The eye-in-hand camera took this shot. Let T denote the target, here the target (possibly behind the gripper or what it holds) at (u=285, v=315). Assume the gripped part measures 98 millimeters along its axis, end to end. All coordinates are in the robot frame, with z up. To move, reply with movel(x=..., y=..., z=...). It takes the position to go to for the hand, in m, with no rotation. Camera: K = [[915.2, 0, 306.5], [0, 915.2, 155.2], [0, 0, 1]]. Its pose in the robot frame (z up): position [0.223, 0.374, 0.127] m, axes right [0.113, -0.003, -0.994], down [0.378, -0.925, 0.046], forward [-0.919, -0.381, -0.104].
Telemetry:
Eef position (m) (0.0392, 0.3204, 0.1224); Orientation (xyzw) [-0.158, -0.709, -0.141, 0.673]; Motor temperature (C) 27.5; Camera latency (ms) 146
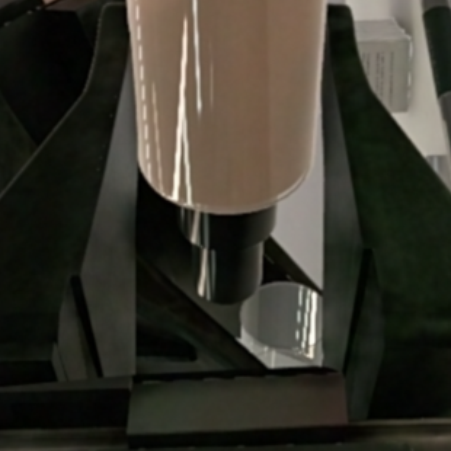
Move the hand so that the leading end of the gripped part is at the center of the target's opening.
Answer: movel(x=0.0353, y=0.3078, z=0.1081)
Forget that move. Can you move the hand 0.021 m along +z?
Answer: movel(x=0.0392, y=0.3204, z=0.1434)
